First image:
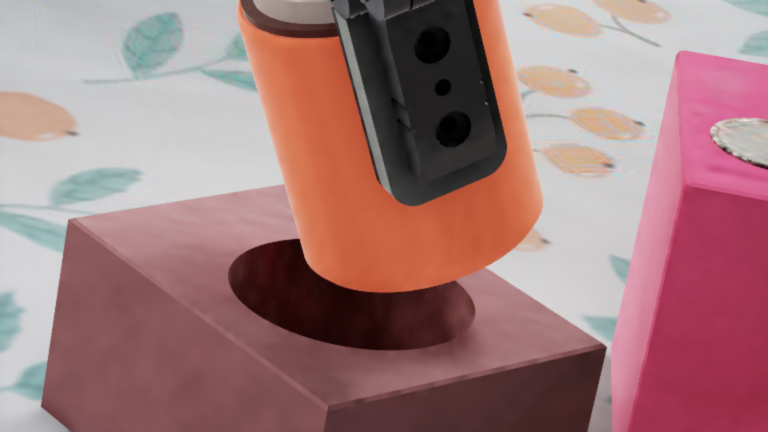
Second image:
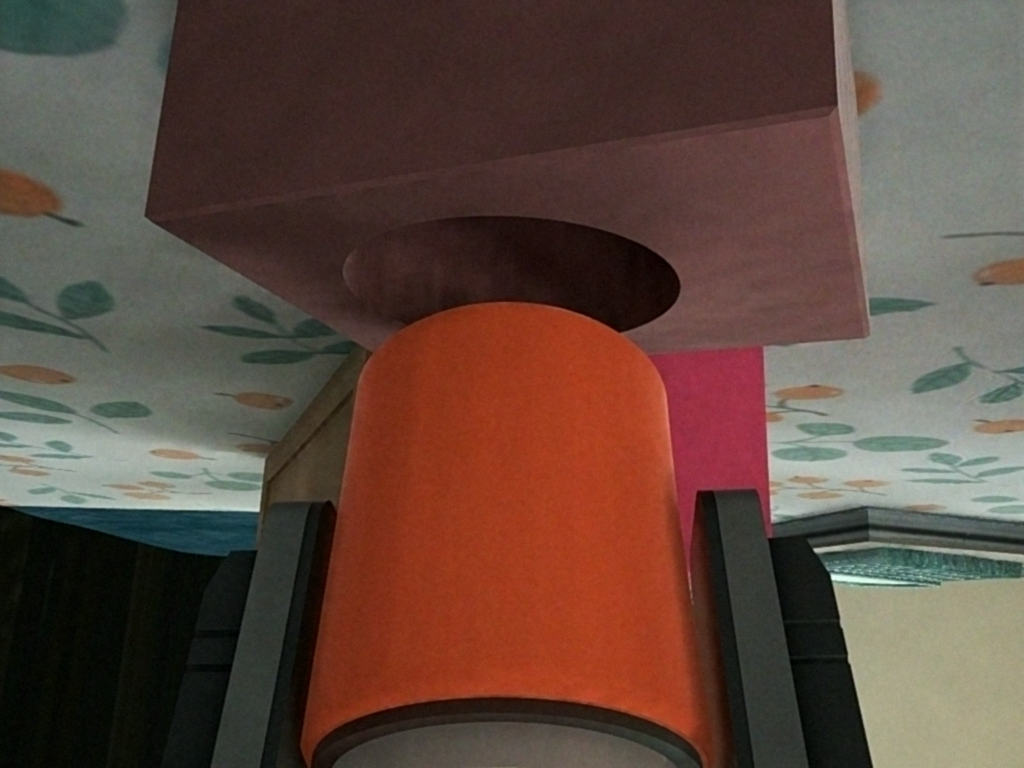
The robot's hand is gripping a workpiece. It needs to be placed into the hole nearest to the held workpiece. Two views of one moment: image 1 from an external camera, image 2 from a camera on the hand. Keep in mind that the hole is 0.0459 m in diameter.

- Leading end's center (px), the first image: (424, 227)
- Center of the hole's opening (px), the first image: (352, 292)
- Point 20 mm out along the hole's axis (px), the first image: (371, 192)
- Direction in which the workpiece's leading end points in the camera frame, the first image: [0.22, 0.85, 0.49]
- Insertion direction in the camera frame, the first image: [-0.18, 0.90, 0.40]
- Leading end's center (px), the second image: (512, 405)
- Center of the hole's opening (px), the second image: (512, 290)
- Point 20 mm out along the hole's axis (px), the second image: (506, 435)
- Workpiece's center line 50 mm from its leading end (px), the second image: (503, 764)
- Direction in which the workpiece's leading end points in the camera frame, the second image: [0.02, -0.78, 0.63]
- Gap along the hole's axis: 13.1 mm
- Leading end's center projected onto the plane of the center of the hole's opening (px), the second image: (516, 319)
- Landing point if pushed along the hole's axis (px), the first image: (411, 292)
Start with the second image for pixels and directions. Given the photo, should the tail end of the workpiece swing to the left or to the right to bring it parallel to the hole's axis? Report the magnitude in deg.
Left, 1 deg
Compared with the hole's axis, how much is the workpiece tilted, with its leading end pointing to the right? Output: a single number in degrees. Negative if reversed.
-1
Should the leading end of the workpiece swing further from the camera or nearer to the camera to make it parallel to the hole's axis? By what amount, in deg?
Nearer, 23 deg
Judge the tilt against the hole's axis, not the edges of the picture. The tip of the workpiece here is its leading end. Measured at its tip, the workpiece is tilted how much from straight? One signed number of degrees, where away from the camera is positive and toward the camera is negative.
+23°
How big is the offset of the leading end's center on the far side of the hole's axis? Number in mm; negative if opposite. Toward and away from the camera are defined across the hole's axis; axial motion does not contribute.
11.7
